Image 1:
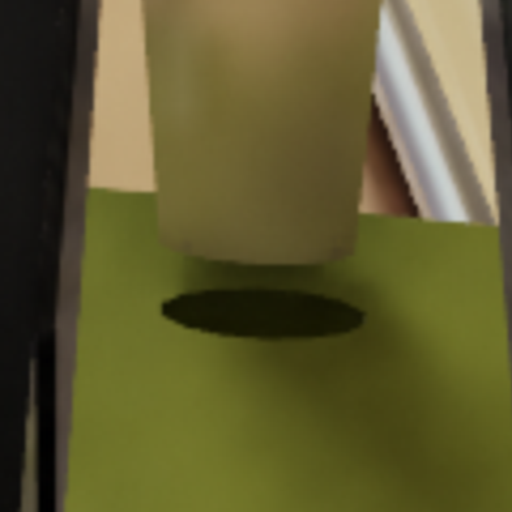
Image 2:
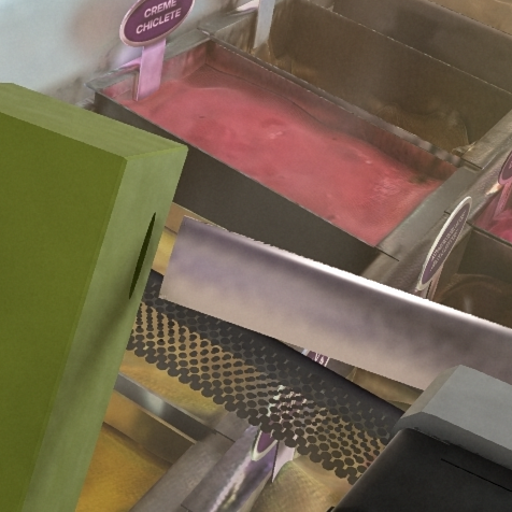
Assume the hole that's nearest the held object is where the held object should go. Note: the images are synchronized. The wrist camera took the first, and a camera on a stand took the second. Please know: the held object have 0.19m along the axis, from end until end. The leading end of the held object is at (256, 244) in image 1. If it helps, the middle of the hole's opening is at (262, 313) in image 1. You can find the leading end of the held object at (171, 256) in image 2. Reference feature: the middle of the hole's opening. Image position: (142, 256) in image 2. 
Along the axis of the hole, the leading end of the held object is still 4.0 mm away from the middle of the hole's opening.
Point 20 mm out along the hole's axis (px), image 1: (262, 271)
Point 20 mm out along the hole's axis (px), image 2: (244, 295)
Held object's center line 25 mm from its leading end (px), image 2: (299, 301)
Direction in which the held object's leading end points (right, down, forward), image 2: [-0.94, -0.33, 0.04]
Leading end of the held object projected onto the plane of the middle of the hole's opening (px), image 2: (151, 249)
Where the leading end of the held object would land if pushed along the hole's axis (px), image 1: (257, 253)
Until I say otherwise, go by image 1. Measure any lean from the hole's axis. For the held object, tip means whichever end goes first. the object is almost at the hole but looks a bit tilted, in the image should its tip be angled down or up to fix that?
its tip should be angled up.
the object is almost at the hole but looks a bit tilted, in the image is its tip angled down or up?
its tip is angled down.
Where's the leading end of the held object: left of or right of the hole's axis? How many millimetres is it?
0 mm
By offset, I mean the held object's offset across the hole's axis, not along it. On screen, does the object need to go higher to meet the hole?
No
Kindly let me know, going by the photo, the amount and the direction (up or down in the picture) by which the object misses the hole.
Up, 5 mm
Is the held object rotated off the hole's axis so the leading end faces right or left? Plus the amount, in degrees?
Left, 1 degree
